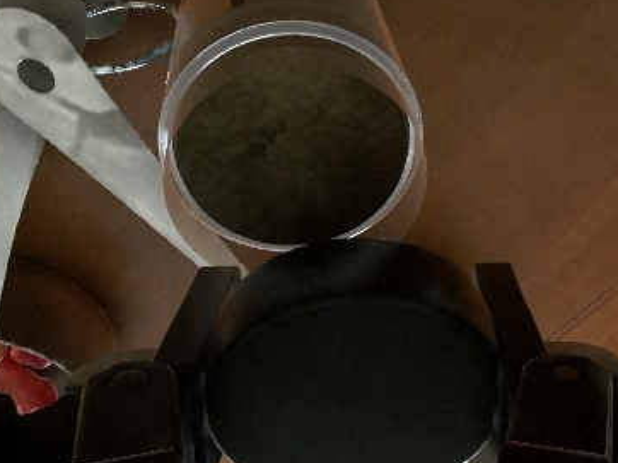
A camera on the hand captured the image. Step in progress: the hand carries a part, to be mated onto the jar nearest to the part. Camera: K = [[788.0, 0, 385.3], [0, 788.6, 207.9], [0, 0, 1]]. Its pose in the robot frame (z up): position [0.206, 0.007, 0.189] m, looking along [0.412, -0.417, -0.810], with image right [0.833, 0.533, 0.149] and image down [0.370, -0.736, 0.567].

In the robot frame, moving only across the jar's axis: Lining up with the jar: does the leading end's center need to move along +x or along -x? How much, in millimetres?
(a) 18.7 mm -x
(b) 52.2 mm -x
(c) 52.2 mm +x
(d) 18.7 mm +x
a
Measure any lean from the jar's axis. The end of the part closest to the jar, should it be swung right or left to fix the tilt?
It should be swung left.
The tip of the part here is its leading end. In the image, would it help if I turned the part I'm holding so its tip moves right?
No
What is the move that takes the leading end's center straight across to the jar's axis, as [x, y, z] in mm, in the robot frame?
[-18.7, 17.0, 0.0]
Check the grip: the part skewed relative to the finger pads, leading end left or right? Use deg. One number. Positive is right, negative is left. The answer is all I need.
-3
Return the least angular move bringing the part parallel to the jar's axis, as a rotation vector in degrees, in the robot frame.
[-2, 4, 0]
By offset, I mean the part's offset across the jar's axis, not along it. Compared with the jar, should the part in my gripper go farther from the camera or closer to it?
It should go closer to the camera.
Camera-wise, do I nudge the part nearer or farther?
nearer
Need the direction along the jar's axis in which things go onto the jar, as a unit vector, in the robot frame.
[0.00, 0.00, -1.00]
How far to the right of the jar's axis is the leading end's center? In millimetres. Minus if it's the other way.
5.0
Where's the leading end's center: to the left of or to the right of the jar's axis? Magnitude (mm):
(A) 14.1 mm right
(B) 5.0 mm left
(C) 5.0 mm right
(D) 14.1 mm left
C
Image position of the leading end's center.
(353, 349)
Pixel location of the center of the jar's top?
(294, 153)
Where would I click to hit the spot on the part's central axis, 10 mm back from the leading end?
(356, 396)
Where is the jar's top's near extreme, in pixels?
(278, 46)
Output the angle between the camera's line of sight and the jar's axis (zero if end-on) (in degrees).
31
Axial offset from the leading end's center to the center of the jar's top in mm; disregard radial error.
20.8 mm
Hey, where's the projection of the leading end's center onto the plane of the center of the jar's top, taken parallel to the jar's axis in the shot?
(340, 267)
